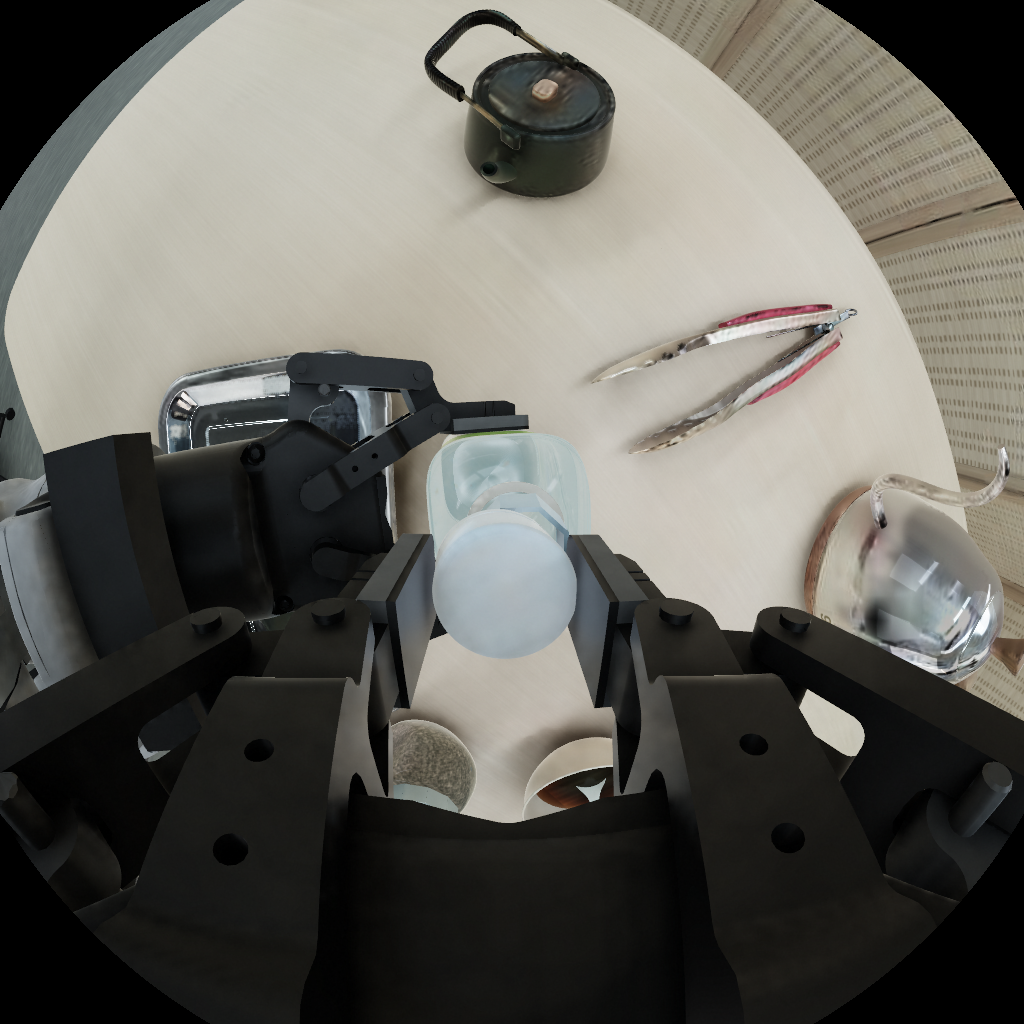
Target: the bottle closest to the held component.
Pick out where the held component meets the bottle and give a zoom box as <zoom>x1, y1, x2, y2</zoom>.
<zoom>370, 420, 630, 680</zoom>
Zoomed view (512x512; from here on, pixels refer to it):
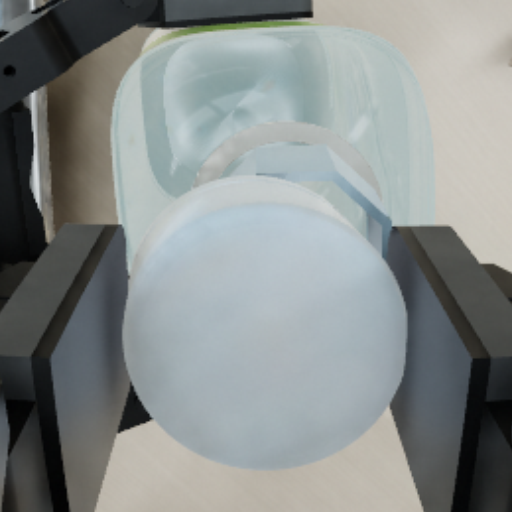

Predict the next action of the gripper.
Swing the held component's back end 5 degrees away from the camera, pivoting on its leading end. Shift the held component 6.6 mm right and 1.9 mm towards the camera. Then guide it straight on.
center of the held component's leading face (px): (251, 295)
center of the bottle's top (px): (298, 263)
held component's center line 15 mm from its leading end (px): (251, 334)
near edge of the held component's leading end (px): (243, 174)
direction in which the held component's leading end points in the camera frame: [-0.03, -0.15, 0.99]
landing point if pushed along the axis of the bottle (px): (251, 279)
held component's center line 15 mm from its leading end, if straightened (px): (250, 346)
